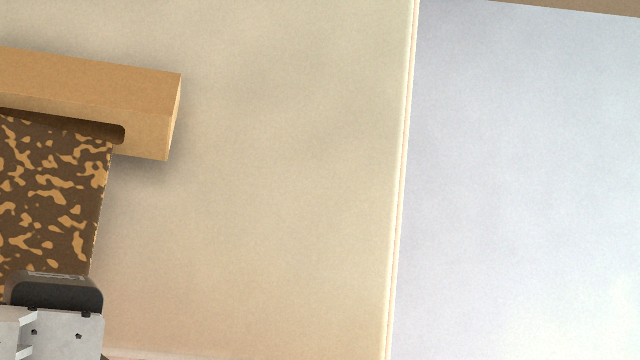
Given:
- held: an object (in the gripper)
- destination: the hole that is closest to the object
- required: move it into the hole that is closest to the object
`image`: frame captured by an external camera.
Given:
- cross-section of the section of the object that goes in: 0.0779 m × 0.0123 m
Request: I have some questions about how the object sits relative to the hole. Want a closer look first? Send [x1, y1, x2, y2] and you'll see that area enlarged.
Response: [0, 40, 310, 350]
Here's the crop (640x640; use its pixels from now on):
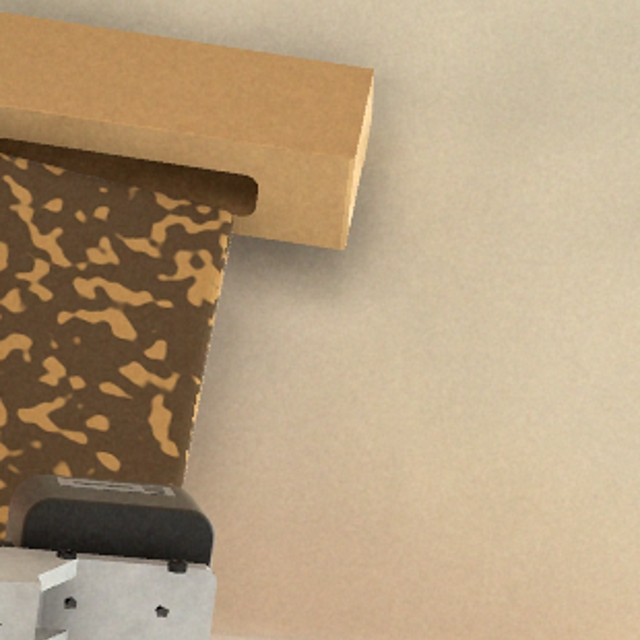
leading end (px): (85, 182)
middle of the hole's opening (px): (102, 174)
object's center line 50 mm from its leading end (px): (48, 343)
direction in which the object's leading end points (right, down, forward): [0.12, -0.81, 0.57]
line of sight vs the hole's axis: 40°
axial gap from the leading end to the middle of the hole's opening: 5.0 mm
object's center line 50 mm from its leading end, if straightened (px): (50, 308)
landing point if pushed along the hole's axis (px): (88, 170)

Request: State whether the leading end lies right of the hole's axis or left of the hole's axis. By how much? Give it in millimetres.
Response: left, 3.8 mm

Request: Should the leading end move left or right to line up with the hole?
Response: right

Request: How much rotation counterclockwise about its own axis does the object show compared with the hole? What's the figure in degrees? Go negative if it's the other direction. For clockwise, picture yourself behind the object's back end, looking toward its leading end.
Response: -9

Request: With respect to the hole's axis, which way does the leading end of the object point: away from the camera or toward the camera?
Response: toward

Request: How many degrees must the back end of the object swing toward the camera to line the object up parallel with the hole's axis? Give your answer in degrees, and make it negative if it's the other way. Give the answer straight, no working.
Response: +15
